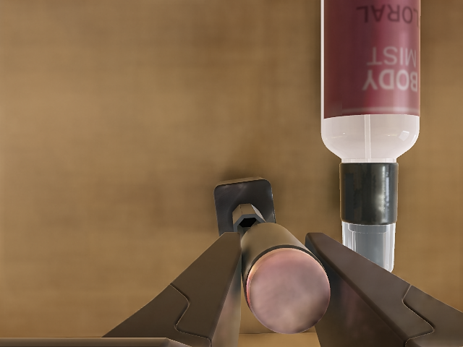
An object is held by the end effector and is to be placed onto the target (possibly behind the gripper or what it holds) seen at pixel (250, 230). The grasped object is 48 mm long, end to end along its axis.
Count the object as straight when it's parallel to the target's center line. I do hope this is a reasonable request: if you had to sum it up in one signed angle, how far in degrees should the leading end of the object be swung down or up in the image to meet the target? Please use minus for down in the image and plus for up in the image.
+3°
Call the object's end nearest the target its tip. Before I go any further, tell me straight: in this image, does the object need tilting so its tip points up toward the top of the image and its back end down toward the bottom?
Yes
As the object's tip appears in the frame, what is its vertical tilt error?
Tip tilted down
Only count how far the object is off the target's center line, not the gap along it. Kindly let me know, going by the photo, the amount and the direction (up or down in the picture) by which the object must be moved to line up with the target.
Up, 1.4 mm
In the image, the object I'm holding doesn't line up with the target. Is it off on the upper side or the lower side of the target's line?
lower
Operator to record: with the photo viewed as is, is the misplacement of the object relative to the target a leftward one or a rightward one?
Rightward
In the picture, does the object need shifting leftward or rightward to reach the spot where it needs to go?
It needs shifting leftward.
